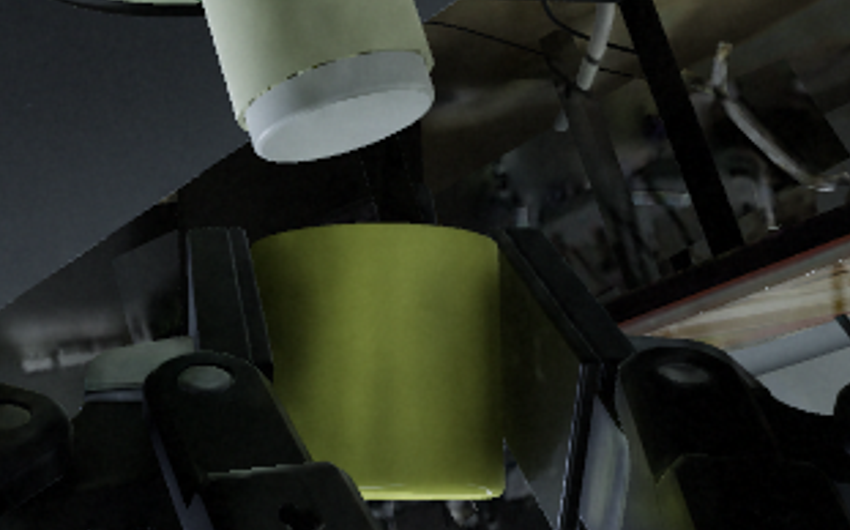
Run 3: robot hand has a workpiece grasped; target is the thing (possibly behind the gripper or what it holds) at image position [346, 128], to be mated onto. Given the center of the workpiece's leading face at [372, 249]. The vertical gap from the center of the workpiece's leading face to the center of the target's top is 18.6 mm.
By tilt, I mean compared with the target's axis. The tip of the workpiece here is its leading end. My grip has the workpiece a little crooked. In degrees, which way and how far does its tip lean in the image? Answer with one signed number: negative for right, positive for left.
-16°

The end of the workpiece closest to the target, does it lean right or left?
It leans right.

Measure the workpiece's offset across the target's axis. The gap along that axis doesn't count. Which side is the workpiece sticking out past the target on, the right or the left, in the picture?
left

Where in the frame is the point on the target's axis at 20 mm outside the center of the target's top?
[390, 270]

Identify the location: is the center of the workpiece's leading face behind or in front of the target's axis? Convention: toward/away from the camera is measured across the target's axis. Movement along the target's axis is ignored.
in front

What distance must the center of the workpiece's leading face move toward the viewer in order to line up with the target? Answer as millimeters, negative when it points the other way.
-9.4

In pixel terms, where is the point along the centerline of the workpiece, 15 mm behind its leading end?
[374, 372]

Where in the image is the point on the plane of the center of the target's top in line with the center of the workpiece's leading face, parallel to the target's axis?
[329, 111]
